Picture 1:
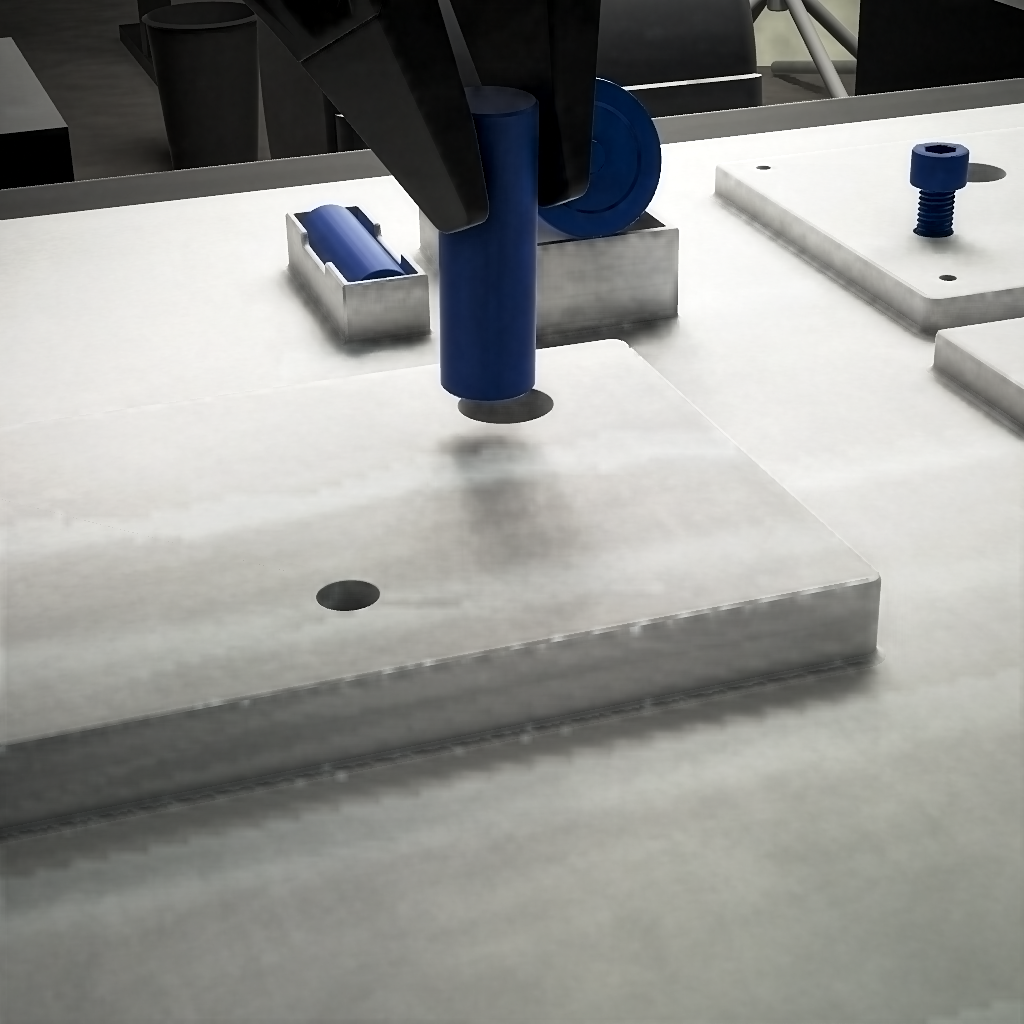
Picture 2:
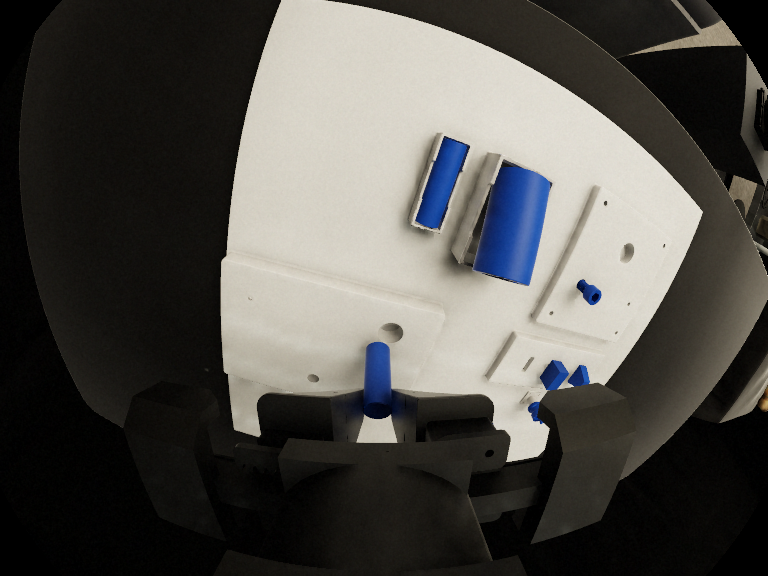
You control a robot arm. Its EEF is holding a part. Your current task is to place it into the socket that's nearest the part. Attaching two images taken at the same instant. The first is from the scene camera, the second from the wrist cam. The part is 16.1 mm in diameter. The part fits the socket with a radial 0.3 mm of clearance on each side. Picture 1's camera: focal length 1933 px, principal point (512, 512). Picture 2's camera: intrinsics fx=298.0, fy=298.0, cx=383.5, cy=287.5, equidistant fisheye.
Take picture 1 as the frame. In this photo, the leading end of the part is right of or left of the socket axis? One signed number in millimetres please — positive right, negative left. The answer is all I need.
-3.0
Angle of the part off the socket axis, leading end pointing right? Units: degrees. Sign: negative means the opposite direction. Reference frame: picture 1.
-1
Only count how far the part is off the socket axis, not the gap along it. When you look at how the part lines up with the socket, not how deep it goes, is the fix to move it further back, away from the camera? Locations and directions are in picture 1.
Yes
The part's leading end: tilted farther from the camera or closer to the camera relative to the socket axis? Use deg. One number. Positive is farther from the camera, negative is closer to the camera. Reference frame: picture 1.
+2
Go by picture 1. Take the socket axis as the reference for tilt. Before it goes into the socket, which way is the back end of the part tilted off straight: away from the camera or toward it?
The back end is tilted 2° toward the camera.
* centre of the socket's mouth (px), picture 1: (505, 403)
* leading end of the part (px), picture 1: (487, 383)
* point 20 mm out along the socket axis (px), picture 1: (502, 296)
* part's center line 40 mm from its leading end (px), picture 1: (487, 155)
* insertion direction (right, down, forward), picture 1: [0.02, 0.90, 0.44]
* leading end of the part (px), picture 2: (377, 350)
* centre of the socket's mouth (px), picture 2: (390, 333)
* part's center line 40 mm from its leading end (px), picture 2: (377, 398)
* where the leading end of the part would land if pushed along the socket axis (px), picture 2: (377, 342)
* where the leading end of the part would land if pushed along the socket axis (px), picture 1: (489, 429)
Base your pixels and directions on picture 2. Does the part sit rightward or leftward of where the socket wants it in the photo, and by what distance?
Leftward, 8.8 mm
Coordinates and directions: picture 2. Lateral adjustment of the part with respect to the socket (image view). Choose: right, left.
Right
